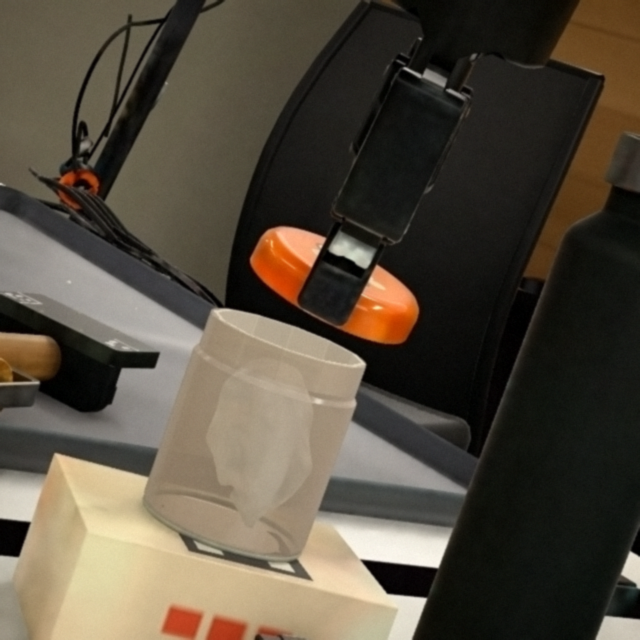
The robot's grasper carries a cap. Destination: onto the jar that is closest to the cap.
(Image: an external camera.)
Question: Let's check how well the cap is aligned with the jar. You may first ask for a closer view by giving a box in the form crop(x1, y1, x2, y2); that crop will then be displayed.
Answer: crop(140, 60, 510, 430)
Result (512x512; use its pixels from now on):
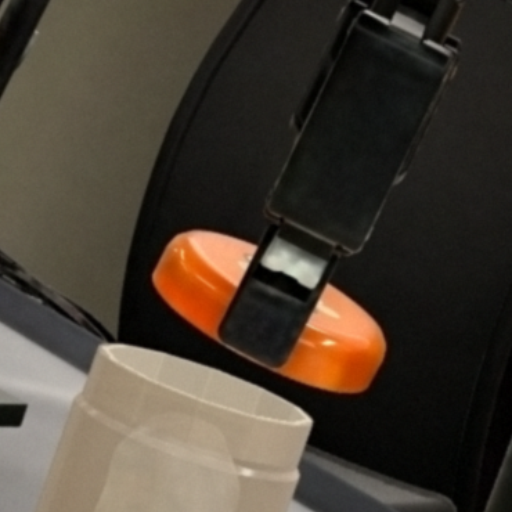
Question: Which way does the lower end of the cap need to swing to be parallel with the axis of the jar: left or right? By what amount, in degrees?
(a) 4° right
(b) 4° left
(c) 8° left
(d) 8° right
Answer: d
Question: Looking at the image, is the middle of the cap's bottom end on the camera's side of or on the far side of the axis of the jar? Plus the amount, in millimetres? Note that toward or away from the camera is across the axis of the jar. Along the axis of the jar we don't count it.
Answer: Hard to tell from this view: somewhere between 2 mm to the far side and 14 mm to the far side. A closer look or another angle would help.
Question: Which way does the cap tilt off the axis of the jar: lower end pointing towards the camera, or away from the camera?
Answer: away
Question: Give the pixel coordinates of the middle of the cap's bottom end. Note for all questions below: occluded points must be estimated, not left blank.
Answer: (260, 330)
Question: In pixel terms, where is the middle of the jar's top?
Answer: (207, 383)
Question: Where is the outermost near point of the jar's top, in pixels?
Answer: (200, 400)
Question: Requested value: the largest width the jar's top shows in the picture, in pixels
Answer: 218
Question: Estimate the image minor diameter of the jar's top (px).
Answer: 33
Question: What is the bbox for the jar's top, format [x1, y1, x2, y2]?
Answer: [103, 344, 309, 423]
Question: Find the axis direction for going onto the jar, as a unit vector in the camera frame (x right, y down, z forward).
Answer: [-0.33, 0.93, 0.14]
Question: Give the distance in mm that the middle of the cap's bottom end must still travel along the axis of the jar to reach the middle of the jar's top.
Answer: 19 mm
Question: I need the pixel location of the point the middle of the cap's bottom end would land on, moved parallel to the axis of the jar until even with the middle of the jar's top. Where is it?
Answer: (239, 390)
